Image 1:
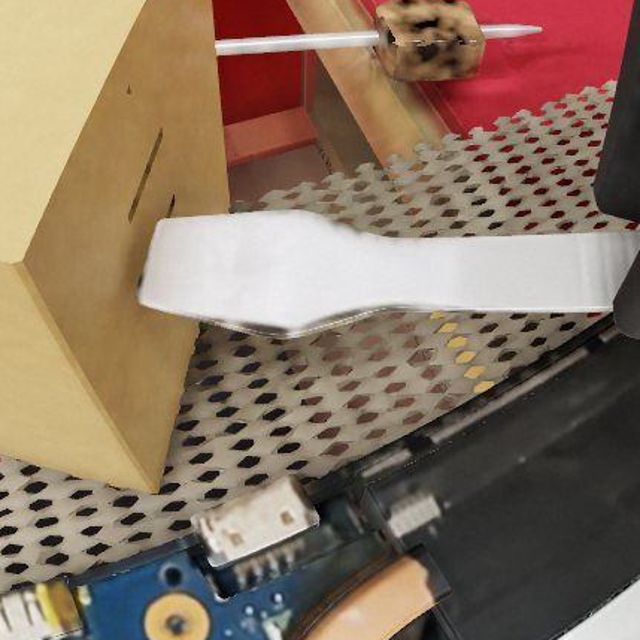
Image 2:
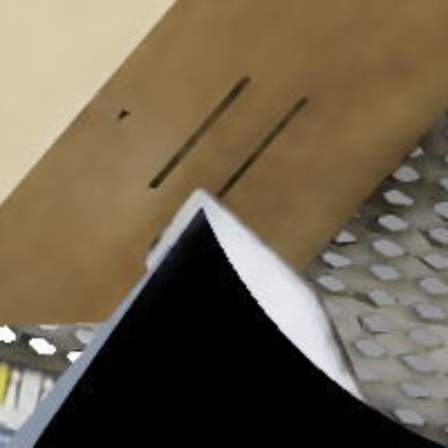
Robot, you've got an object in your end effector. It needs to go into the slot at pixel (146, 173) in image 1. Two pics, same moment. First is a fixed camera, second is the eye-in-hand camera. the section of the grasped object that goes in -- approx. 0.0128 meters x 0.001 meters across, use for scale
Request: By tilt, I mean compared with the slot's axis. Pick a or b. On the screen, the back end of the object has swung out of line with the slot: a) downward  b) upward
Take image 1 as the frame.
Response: b

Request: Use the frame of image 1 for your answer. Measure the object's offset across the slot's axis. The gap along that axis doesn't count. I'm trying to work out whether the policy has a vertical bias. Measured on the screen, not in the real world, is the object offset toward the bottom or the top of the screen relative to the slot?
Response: Bottom

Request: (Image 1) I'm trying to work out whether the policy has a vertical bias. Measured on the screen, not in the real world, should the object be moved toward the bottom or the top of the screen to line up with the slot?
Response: Top

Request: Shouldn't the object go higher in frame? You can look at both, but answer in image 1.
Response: Yes

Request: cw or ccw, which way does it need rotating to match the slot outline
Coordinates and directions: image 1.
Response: cw

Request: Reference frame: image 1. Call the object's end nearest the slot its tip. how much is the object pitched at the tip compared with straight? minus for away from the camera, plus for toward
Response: -5°

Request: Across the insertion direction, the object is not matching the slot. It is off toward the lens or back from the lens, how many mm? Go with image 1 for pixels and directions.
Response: Toward the lens, 1.6 mm.

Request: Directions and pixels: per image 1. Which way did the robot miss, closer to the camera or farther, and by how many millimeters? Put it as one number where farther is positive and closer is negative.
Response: -1.6 mm

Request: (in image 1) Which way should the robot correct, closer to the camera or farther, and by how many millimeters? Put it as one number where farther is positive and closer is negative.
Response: +1.6 mm
